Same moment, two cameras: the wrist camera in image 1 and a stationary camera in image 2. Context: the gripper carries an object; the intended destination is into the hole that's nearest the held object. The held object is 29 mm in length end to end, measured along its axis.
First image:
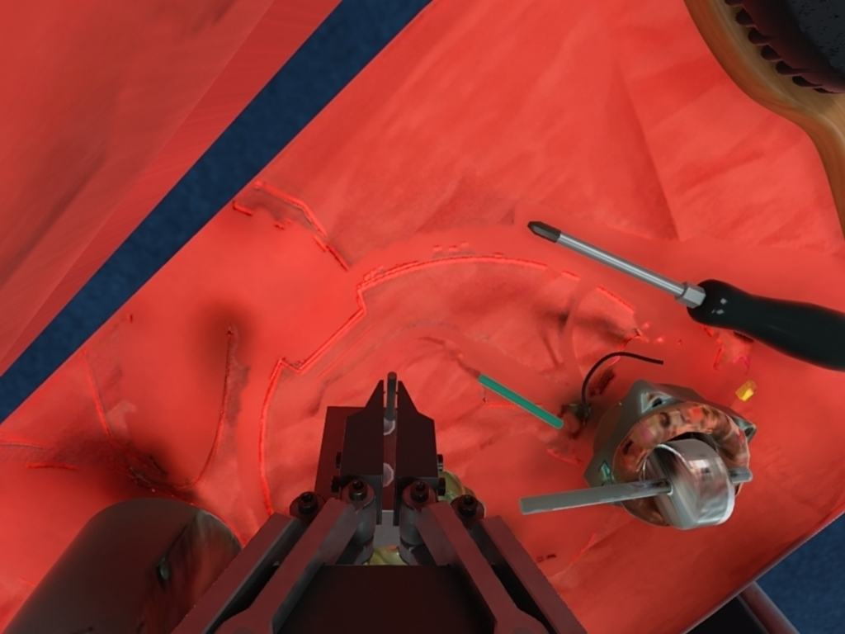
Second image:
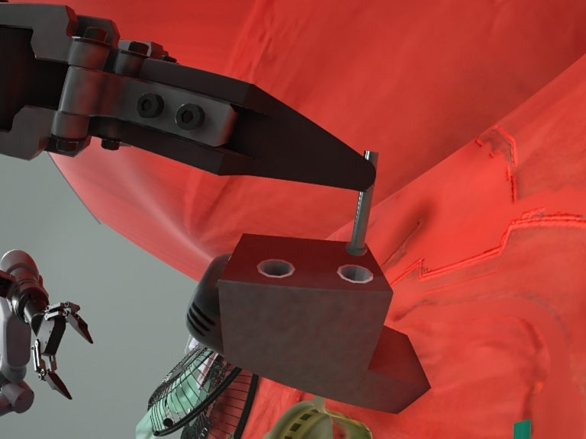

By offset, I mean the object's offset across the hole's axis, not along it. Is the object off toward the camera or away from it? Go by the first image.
toward
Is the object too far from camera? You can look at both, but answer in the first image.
No
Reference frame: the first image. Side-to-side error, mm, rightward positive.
4 mm
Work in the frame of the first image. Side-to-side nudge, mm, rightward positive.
-4 mm
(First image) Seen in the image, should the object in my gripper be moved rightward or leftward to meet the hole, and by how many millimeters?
Leftward, 4 mm
